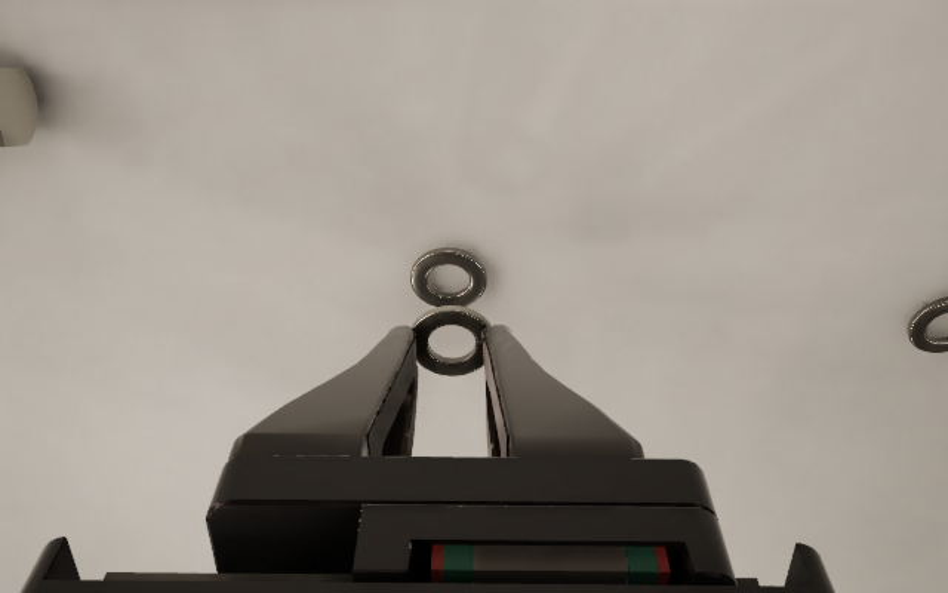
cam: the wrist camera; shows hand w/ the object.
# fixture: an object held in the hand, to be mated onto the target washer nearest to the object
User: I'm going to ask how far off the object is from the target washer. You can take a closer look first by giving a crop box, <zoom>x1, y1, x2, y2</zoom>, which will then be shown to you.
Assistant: <zoom>330, 120, 610, 400</zoom>
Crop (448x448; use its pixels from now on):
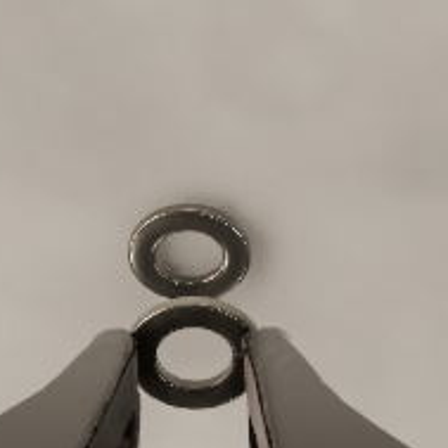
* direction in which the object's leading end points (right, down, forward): [0.00, -0.60, 0.80]

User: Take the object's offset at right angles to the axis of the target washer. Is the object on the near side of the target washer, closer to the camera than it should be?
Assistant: Yes

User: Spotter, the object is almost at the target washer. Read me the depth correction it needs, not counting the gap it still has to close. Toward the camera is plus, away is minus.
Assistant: -6.3 mm
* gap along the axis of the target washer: 26.7 mm
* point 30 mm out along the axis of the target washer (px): (181, 397)
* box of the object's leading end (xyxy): [126, 295, 263, 402]
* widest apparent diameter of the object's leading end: 138 px
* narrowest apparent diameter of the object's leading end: 106 px

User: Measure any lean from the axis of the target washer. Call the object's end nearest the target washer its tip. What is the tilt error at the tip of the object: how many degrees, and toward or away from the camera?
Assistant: 6° away from the camera
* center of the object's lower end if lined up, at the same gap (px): (182, 380)

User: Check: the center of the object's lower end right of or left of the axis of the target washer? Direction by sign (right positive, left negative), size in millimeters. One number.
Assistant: 1.5
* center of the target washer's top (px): (189, 258)
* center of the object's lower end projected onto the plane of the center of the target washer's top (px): (200, 228)
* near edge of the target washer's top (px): (191, 210)
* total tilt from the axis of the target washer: 6°
